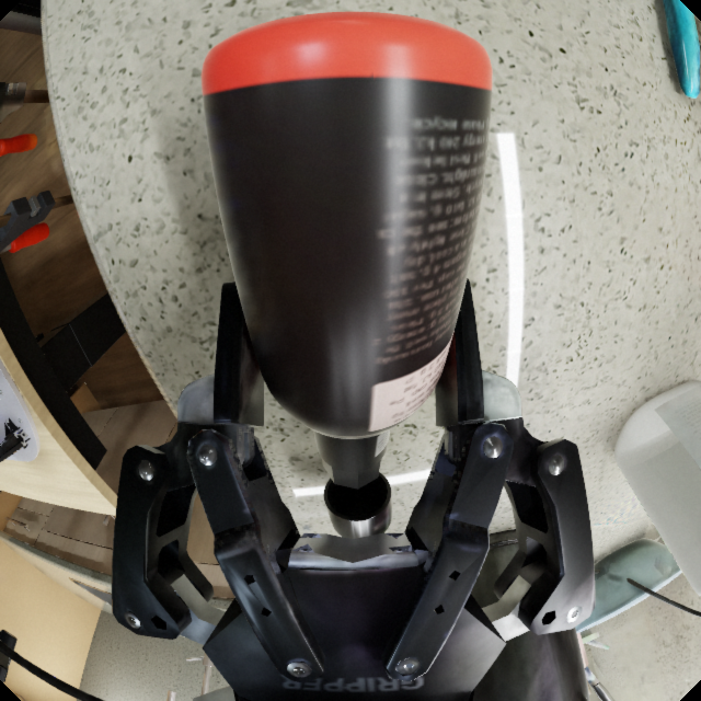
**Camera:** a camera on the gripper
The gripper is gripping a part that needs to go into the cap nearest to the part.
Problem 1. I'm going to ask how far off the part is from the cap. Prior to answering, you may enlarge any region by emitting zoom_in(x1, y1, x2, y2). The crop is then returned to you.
zoom_in(180, 160, 580, 560)
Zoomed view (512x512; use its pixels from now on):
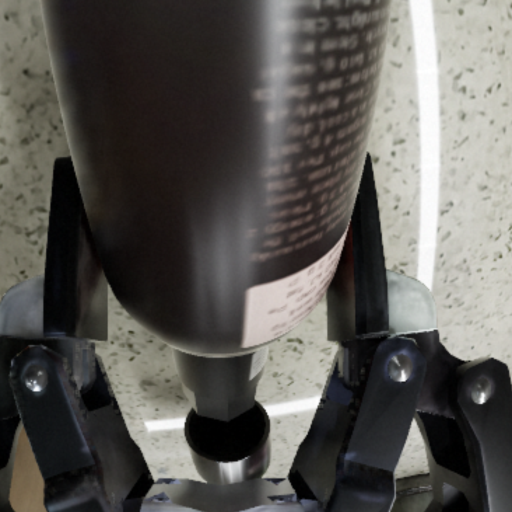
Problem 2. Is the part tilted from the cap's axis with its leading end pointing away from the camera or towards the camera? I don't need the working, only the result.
Away
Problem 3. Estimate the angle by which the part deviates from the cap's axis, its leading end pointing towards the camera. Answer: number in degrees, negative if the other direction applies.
-16.6
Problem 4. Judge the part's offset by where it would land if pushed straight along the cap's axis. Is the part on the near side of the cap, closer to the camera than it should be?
No
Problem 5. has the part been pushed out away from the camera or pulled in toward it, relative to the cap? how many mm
pushed out away from the camera, 6.6 mm
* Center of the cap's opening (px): (226, 425)
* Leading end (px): (221, 386)
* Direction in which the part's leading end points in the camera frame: [0.02, 0.69, 0.73]
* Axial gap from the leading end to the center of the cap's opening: 16.0 mm
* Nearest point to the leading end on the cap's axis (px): (223, 400)
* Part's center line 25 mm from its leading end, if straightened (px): (214, 337)
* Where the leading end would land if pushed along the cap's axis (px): (225, 412)
